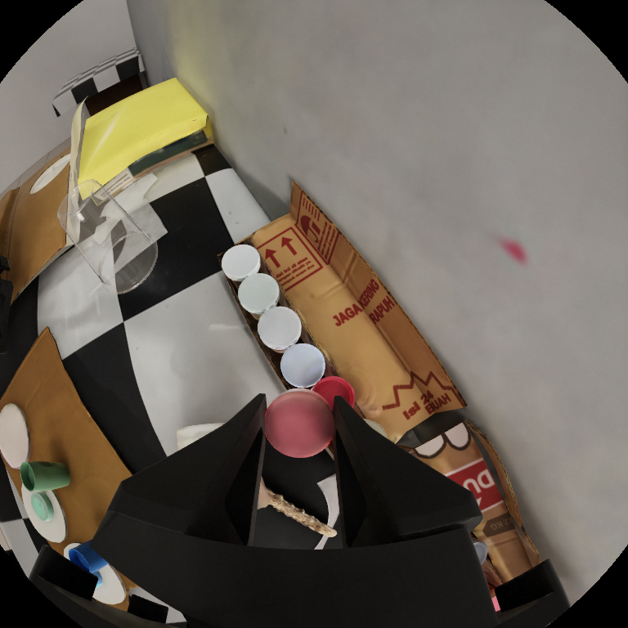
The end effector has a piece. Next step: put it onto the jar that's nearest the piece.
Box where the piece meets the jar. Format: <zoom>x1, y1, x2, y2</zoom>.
<zoom>200, 350, 370, 520</zoom>
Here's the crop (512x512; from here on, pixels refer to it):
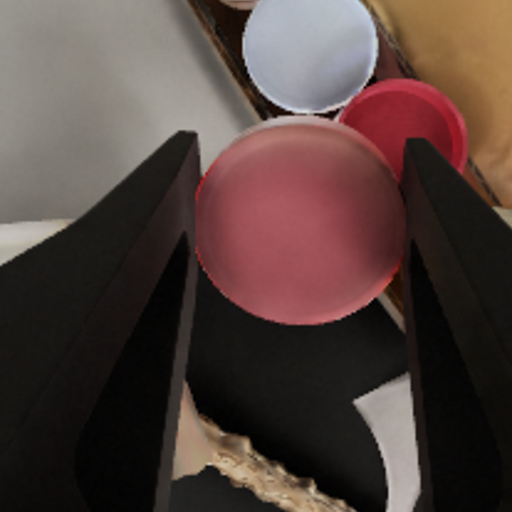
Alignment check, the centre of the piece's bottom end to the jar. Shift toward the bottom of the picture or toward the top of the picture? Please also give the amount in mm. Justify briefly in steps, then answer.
Leading end at (301, 213), jar at (401, 144)
Gap along the axis ≈ 25.1 mm
Pushed straight on, it lands at (298, 211)
Its miss has a component of 66.6 px toward the bottom of the picture
Scale that way ≈ 5.39 px/mm
Offset = 66.6 / 5.39 = 12.4 mm
So: up, 12.4 mm
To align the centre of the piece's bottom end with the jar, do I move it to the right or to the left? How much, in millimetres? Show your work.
Leading end at (301, 213), jar at (401, 144)
Gap along the axis ≈ 25.1 mm
Pushed straight on, it lands at (298, 211)
Its miss has a component of 103.8 px to the left
Scale that way ≈ 5.52 px/mm
Offset = 103.8 / 5.52 = 18.8 mm
So: right, 18.8 mm
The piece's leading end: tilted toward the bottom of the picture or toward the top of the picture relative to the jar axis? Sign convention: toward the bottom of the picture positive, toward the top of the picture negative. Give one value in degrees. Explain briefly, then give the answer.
Leading end at (301, 213)
10 mm back along its center line: (299, 231)
If it were straight, that would be at (302, 214)
The difference has a component of 17.2 px toward the bottom of the picture
At about 7.07 px/mm, that's 17.2 / 7.07 = 2.4 mm
Its rear end leans asin(2.4 / 10) = 14° that way, so its leading end points toward the top of the picture
So: -14
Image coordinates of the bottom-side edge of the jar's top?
(402, 211)
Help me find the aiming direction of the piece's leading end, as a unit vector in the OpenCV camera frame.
[-0.03, 0.14, 0.99]
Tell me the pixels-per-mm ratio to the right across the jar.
5.4
